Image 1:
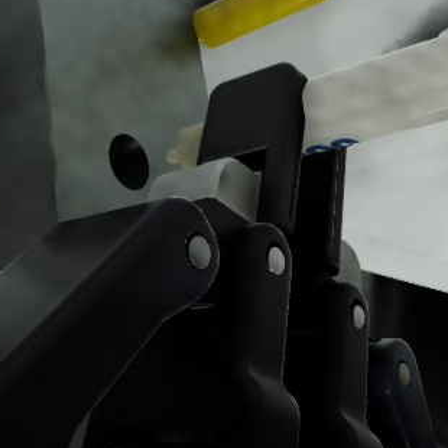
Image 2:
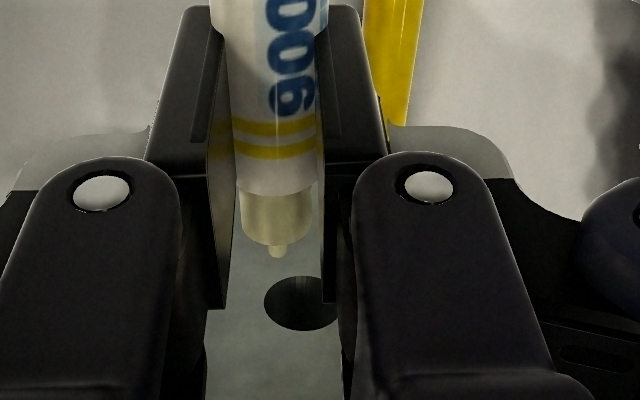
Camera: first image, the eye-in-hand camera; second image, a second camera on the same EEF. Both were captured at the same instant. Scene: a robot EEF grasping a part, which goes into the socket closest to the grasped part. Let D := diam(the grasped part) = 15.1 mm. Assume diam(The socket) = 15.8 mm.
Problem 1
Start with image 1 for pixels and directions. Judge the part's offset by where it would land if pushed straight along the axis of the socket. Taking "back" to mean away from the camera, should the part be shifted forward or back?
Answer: back

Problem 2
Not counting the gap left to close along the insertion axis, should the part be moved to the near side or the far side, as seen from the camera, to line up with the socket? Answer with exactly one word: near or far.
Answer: far

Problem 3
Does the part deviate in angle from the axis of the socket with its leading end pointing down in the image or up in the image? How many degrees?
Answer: 3 degrees up

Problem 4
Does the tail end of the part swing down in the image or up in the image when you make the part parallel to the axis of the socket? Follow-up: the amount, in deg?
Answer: 3 degrees up

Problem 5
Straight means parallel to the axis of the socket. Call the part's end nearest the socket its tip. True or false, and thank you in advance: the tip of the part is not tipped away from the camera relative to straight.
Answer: False

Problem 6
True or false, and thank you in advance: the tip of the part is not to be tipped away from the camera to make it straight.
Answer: True
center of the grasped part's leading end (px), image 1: (167, 158)
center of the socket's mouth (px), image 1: (129, 161)
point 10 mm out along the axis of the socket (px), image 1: (157, 151)
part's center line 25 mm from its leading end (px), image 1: (250, 134)
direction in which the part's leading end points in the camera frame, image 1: [-0.77, 0.24, 0.59]
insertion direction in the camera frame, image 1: [-0.80, 0.30, 0.52]
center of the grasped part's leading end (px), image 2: (277, 255)
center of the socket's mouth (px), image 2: (303, 302)
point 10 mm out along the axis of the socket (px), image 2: (304, 263)
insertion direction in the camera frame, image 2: [-0.04, 0.82, 0.57]
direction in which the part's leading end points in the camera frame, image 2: [-0.02, 0.77, 0.64]
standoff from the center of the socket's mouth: 19 mm
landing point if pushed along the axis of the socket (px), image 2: (277, 331)
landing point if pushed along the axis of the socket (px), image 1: (111, 178)

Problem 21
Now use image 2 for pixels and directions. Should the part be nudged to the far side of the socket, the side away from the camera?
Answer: Yes
